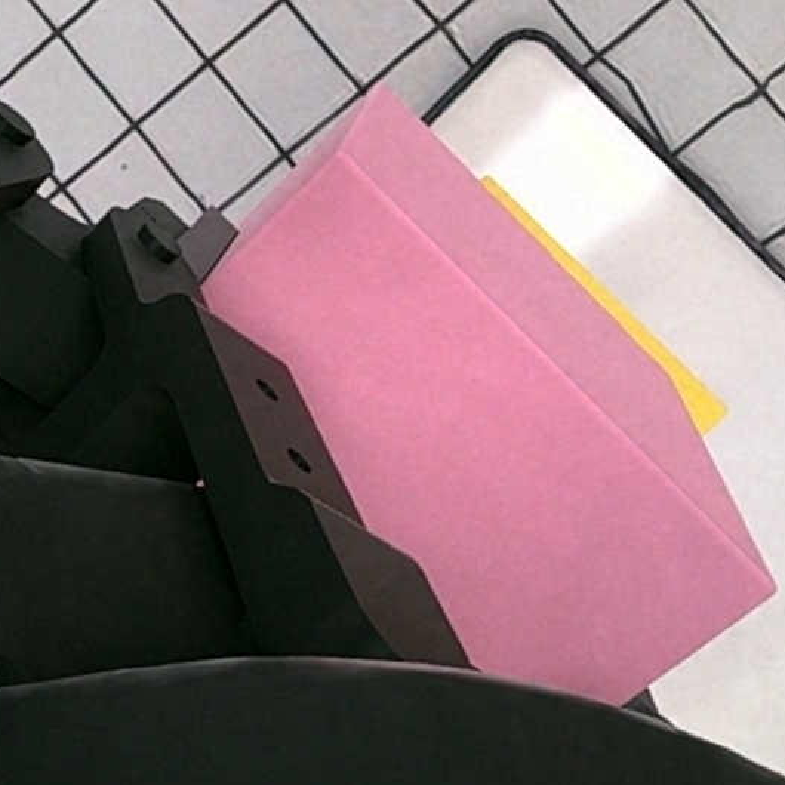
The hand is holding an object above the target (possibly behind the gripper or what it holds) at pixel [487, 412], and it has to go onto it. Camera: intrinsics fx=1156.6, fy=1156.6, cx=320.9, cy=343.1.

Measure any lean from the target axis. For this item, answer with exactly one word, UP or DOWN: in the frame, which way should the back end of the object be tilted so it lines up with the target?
UP
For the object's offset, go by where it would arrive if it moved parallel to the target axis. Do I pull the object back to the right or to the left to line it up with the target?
right
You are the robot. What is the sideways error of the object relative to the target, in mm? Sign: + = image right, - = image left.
-21.5 mm
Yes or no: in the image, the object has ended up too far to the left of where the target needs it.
Yes
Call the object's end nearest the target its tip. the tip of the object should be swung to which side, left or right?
left
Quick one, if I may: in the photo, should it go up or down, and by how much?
Down, 12.1 mm
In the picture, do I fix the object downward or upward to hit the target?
Fix it downward in the picture.
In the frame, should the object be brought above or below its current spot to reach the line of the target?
Below
